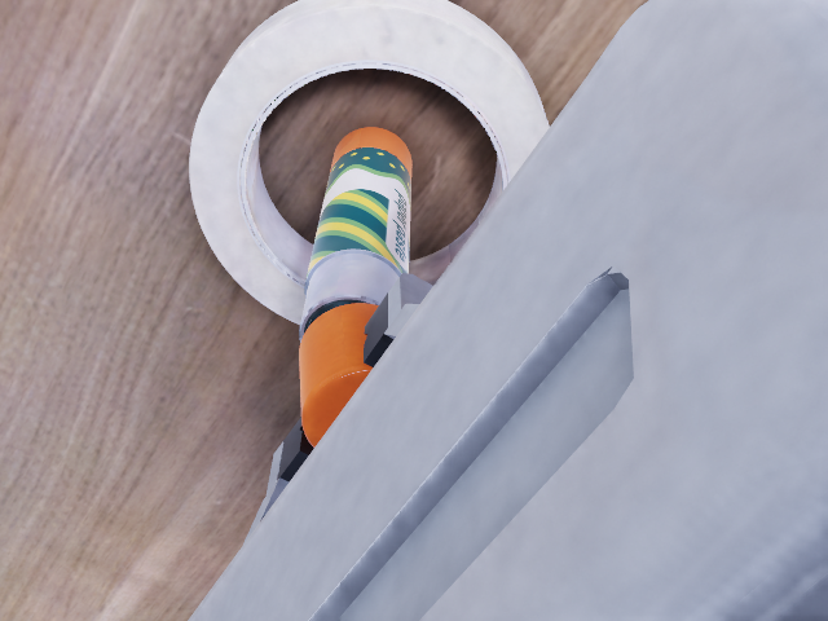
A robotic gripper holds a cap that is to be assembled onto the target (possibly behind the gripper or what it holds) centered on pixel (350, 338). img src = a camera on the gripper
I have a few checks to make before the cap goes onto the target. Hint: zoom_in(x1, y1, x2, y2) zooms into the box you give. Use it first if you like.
zoom_in(230, 260, 470, 500)
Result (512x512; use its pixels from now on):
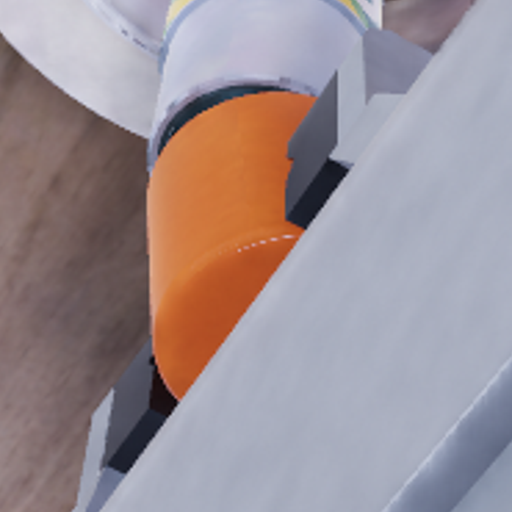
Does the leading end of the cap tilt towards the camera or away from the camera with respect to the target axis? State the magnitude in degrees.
Away, 3.5°
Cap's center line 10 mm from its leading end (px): (279, 252)
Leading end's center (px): (272, 196)
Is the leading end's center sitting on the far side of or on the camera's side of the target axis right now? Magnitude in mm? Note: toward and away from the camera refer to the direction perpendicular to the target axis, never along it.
Camera's side, 0.7 mm
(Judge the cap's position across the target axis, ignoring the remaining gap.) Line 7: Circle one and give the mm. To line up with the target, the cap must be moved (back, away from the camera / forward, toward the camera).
Back, away from the camera, 0.7 mm
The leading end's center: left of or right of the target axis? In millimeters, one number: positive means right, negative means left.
+1.9
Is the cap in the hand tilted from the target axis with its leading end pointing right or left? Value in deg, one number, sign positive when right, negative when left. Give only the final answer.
-8.0
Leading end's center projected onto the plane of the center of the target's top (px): (275, 164)
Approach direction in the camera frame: [0.01, -0.57, 0.82]
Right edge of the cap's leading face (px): (393, 200)
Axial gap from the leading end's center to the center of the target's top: 5.8 mm
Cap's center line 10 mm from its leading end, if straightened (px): (265, 256)
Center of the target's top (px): (257, 167)
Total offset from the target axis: 2.1 mm
